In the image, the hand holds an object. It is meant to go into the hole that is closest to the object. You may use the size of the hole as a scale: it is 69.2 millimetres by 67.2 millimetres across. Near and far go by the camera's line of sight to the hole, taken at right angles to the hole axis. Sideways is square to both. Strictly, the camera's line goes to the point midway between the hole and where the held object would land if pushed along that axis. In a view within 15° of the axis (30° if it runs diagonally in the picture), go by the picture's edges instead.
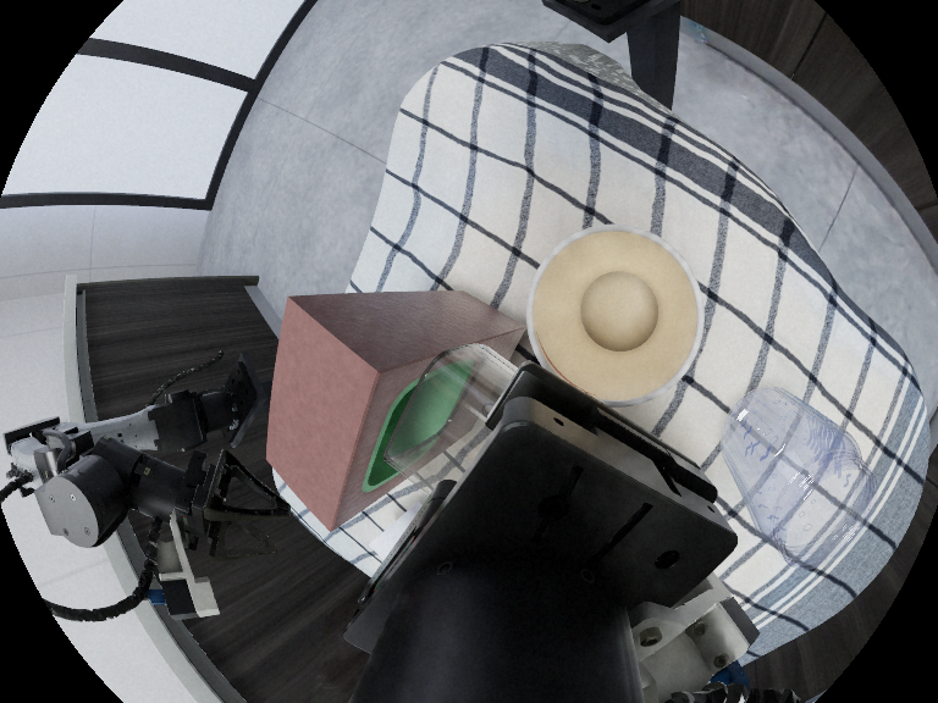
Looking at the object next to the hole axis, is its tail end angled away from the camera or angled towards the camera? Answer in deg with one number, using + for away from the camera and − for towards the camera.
0
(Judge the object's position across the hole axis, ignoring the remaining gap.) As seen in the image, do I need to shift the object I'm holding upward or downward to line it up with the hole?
downward
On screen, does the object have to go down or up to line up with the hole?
Down
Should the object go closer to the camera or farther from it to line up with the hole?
Farther
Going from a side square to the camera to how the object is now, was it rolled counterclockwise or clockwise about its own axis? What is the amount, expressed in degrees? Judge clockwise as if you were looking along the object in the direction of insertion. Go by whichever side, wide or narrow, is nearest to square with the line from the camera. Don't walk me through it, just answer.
26° counterclockwise
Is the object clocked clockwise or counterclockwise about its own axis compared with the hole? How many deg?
7° clockwise
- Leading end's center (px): (438, 401)
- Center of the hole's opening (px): (420, 425)
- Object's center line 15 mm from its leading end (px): (462, 419)
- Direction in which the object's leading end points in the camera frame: [-0.79, -0.53, 0.32]
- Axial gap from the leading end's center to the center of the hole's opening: 3.2 mm
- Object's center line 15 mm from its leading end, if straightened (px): (462, 418)
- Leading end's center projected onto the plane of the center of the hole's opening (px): (433, 397)
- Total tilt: 1°
